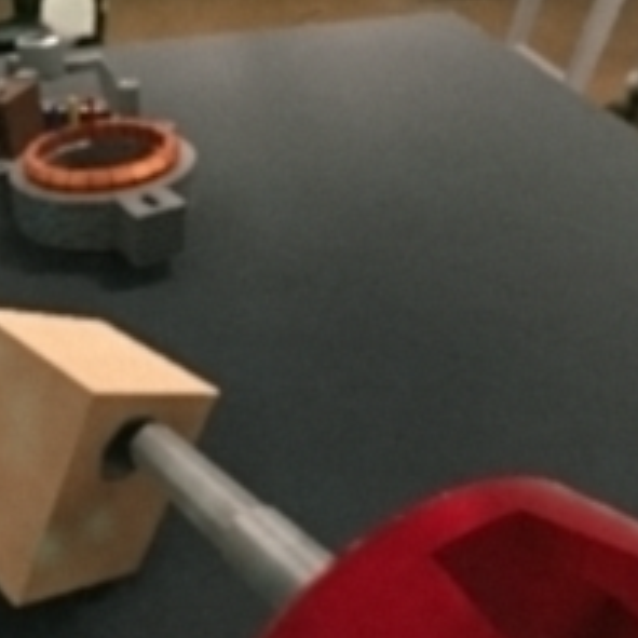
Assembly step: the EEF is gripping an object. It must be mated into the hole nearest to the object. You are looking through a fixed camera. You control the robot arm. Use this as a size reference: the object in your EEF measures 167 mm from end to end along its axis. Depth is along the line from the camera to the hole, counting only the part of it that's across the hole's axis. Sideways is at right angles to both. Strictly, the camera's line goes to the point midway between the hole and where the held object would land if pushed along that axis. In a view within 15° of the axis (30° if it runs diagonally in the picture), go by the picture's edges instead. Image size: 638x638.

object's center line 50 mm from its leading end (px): (296, 577)
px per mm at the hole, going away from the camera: 2.4

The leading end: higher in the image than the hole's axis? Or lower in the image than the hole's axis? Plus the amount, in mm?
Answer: higher, 3.6 mm
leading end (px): (149, 444)
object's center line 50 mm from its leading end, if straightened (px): (348, 587)
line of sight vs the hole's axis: 57°
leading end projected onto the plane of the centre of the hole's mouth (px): (136, 434)

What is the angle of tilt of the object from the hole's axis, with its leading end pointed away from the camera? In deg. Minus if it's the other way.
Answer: +20

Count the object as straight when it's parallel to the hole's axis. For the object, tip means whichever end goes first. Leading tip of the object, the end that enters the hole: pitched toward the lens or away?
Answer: Away
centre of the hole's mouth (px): (128, 448)
